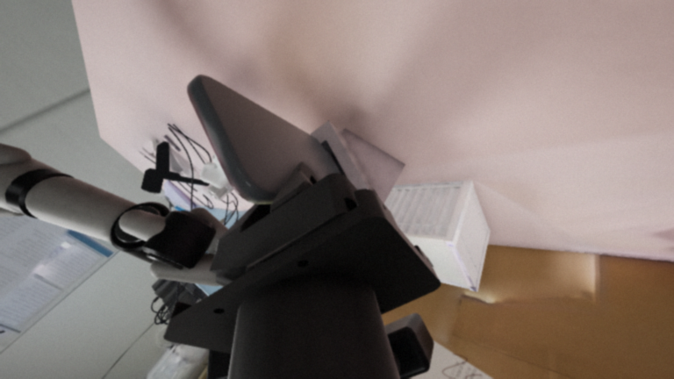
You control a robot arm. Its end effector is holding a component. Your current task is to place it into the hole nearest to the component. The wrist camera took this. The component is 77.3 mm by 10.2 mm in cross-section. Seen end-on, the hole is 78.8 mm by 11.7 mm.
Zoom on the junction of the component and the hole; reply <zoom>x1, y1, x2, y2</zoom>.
<zoom>160, 0, 440, 280</zoom>
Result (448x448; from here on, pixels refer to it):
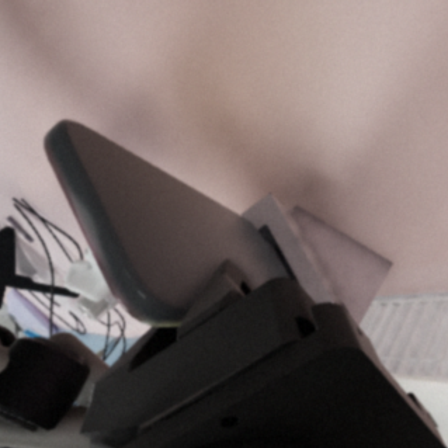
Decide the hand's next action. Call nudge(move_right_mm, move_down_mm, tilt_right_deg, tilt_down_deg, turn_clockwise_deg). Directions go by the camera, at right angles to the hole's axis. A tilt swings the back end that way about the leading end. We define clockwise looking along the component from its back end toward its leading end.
nudge(3.2, -2.5, -4, -10, -1)
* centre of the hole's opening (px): (282,269)
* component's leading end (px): (274,270)
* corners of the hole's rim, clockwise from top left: (254,232), (266,223), (314,310), (300,319)
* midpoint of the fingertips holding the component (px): (223,276)
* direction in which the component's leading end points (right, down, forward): [0.32, 0.03, 0.95]
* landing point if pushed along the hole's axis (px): (278,273)
